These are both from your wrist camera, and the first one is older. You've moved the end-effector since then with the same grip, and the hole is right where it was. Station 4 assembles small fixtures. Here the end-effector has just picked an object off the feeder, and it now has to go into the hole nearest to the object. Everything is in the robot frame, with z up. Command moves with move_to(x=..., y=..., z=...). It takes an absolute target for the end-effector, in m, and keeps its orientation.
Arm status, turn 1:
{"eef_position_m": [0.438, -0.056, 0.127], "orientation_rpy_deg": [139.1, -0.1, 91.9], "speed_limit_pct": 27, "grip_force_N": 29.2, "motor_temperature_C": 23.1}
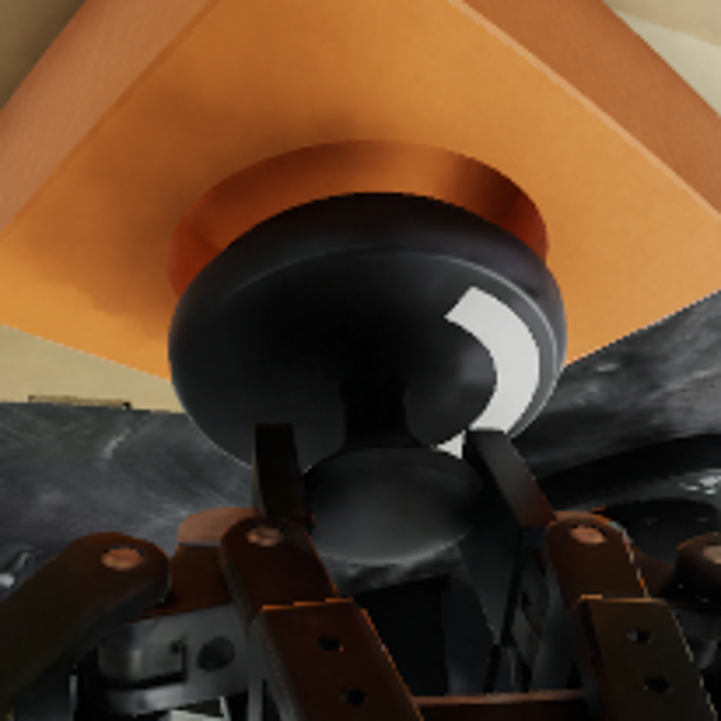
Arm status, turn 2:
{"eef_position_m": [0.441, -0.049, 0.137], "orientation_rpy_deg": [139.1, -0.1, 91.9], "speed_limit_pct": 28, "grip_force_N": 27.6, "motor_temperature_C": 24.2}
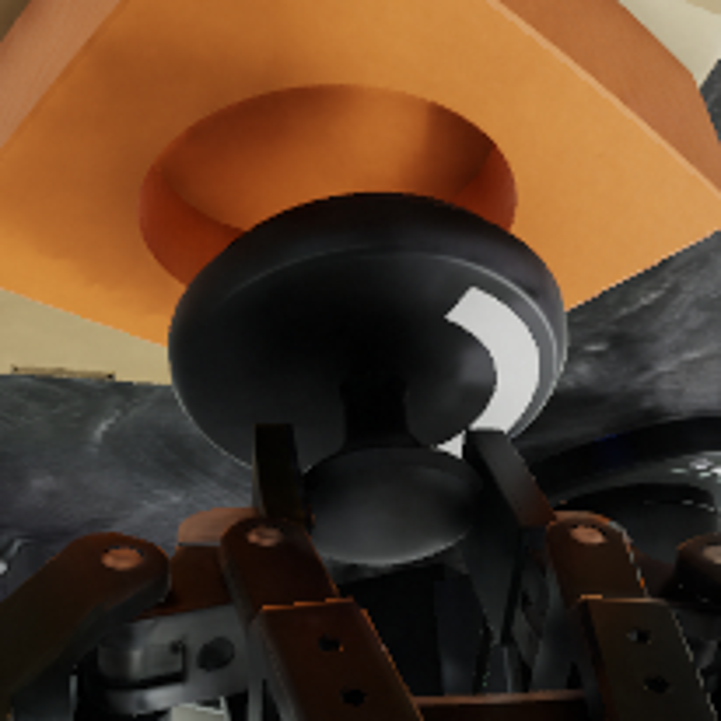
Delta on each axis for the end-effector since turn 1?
[0.003, 0.007, 0.010]
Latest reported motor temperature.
24.2 C
